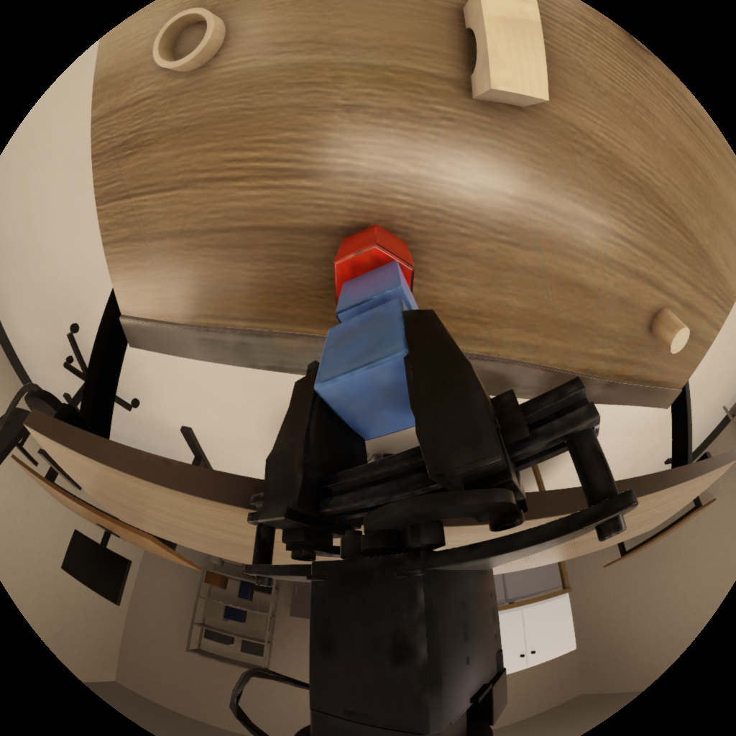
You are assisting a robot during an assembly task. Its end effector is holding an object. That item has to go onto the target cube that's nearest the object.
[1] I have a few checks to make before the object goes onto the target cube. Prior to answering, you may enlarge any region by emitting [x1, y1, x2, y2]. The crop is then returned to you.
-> [280, 220, 500, 440]
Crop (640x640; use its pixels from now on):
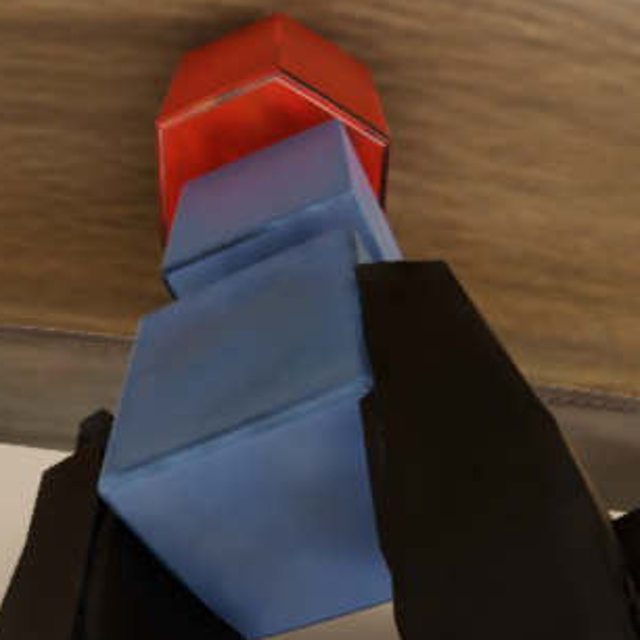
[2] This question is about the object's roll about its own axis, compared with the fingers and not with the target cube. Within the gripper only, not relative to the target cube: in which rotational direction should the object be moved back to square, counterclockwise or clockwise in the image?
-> Counterclockwise
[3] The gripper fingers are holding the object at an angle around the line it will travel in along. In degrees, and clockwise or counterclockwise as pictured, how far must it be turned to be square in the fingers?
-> 7 degrees, counterclockwise
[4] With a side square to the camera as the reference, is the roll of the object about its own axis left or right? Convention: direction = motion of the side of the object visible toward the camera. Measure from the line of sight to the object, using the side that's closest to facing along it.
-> Left
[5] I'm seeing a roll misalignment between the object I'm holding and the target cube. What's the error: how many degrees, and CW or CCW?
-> 3° CCW
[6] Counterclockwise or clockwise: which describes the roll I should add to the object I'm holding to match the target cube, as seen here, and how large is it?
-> Clockwise, 3°.
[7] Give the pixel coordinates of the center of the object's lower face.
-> (295, 362)
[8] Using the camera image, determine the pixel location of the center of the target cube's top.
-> (298, 321)
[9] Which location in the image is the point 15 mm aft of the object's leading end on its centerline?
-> (294, 441)
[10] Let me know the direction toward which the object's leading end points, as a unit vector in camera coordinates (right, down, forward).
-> [0.04, -0.65, 0.76]
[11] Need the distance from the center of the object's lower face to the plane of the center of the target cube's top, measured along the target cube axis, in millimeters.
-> 9.4
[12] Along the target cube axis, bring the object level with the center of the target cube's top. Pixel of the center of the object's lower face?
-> (294, 322)
